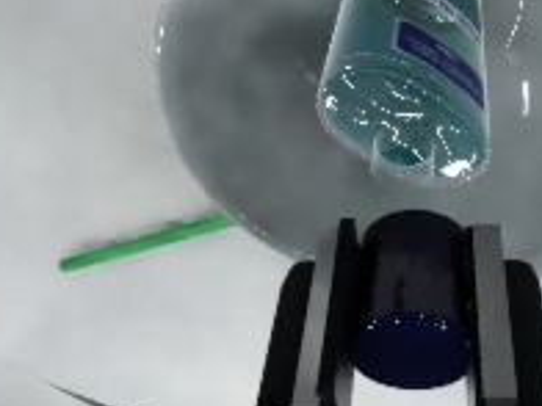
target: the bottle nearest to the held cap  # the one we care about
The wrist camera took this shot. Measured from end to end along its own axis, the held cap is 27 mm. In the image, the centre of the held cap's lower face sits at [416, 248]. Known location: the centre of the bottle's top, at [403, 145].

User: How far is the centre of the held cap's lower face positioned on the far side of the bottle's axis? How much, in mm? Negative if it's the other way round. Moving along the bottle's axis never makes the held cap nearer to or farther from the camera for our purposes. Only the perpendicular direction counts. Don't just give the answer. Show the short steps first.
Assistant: Leading end at [416, 248], bottle at [403, 145]
Gap along the axis ≈ 32.2 mm
Pushed straight on, it lands at [422, 147]
Its miss has a component of 0.7 px away from the camera
Scale that way ≈ 2.9 px/mm
Offset = 0.7 / 2.9 = 0.2 mm
=> 0.2
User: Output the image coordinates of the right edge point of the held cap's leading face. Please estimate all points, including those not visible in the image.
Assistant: [471, 251]
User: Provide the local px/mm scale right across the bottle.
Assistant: 3.9
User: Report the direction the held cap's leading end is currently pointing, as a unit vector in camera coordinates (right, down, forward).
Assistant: [0.04, -0.64, 0.77]
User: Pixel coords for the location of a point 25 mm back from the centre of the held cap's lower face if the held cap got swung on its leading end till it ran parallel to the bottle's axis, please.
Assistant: [409, 354]
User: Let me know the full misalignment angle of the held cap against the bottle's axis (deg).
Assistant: 4 deg
